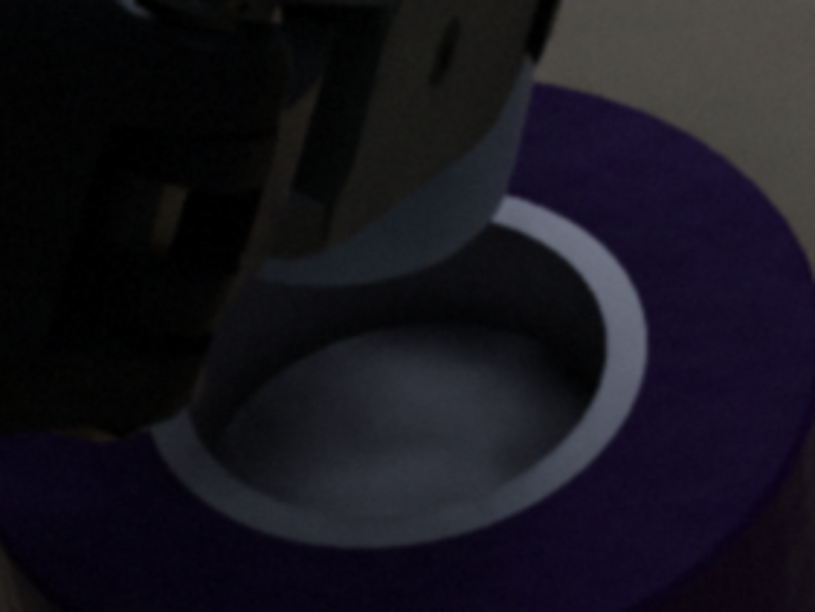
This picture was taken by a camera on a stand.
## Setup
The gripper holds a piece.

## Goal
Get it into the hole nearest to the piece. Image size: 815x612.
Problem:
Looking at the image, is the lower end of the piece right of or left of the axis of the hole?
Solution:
left
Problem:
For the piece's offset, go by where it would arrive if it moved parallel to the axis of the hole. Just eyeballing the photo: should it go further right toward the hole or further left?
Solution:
It should go further right.
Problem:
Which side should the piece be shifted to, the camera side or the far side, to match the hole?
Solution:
The camera side, 6 mm.
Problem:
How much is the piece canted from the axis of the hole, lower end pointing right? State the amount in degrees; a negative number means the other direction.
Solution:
-10
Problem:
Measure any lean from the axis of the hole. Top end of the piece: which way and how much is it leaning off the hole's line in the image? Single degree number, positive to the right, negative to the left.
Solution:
10°
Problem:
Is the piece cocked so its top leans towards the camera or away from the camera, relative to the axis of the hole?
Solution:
away
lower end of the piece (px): (319, 187)
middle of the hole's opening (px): (395, 360)
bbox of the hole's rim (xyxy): [184, 213, 607, 516]
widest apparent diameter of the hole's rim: 426 px
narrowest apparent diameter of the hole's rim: 297 px
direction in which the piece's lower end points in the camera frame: [-0.10, 0.86, 0.50]
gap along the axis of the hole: 11 mm
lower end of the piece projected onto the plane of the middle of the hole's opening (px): (340, 307)
